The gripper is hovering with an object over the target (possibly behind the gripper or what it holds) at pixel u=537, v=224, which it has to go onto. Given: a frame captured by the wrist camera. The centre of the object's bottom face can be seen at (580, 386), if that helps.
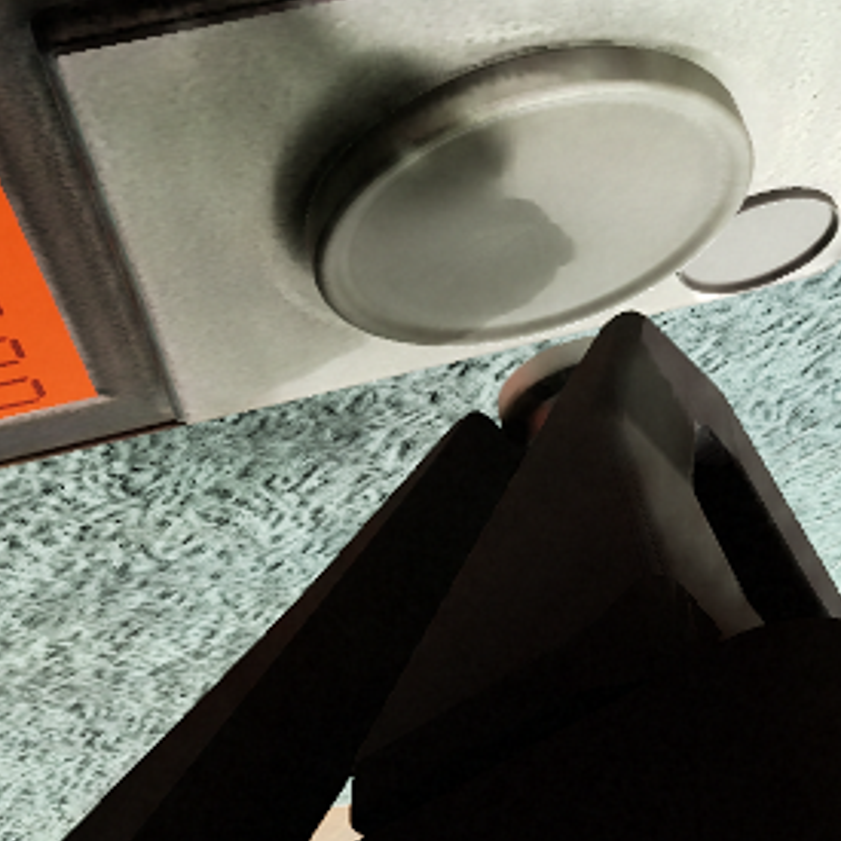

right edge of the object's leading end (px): (664, 359)
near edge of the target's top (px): (496, 99)
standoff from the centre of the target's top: 17 mm
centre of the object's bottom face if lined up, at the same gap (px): (586, 372)
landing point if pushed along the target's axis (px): (532, 240)

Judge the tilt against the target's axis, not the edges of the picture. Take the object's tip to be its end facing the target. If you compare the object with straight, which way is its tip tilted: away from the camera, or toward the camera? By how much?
Away from the camera, 8 degrees

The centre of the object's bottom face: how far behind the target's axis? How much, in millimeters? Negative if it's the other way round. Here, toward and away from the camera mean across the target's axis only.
3
